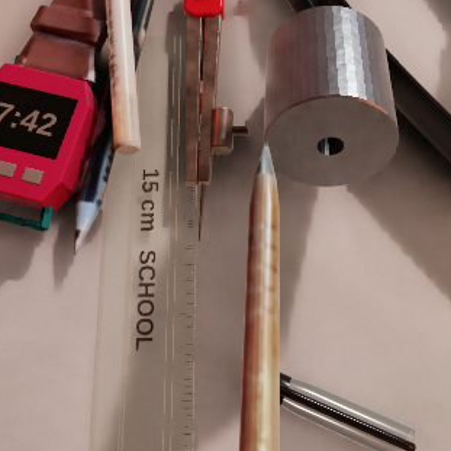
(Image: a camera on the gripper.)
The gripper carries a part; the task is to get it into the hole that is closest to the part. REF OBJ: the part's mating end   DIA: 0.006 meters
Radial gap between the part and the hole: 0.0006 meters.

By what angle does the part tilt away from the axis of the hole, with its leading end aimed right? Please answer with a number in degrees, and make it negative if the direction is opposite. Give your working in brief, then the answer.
Leading end at [265, 142]
50 mm back along its center line: [261, 325]
If it were straight, that would be at [259, 322]
The difference has a component of 0.9 px right
At about 4.83 px/mm, that's 0.9 / 4.83 = 0.2 mm
Its rear end leans asin(0.2 / 50) = 0° that way
=> 0
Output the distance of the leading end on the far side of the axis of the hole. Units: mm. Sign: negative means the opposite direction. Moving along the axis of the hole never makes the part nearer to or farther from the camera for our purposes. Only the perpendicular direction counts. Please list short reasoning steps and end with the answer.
Leading end at [265, 142], hole at [330, 146]
Gap along the axis ≈ 3.4 mm
Pushed straight in, it lands at [266, 132]
Its miss has a component of 15.0 px closer to the camera
Scale that way ≈ 2.57 px/mm
Offset = 15.0 / 2.57 = 5.8 mm
=> -5.8
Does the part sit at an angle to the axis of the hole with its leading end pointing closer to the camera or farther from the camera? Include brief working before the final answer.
If it were straight, the part would be seen about 48° from end-on
It's seen about 49° from end-on
Its rear end leans 49 - 48 = 1° farther from the camera, so its leading end points closer to the camera
=> Closer
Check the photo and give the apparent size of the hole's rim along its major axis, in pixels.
27 px
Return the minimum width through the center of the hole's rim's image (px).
18 px
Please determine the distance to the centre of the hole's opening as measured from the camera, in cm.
15.6 cm
